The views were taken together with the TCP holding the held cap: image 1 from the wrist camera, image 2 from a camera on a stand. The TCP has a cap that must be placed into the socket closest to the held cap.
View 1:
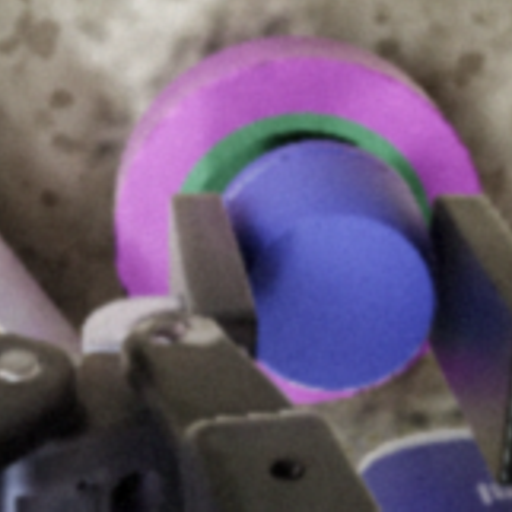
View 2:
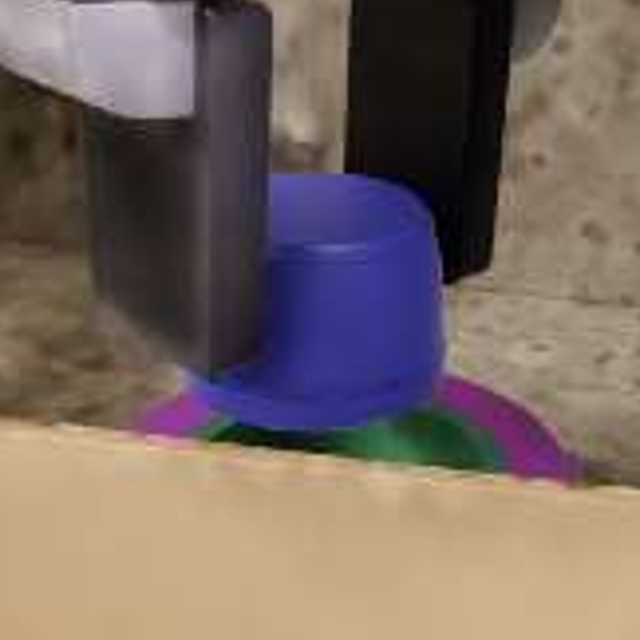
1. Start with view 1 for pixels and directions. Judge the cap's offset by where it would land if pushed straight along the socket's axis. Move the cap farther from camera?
Yes

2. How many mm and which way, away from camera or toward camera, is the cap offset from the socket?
4.4 mm toward the camera.

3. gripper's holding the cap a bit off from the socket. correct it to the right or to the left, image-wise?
to the left

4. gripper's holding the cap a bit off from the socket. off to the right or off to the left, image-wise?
to the right

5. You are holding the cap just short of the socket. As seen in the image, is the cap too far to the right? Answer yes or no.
Yes
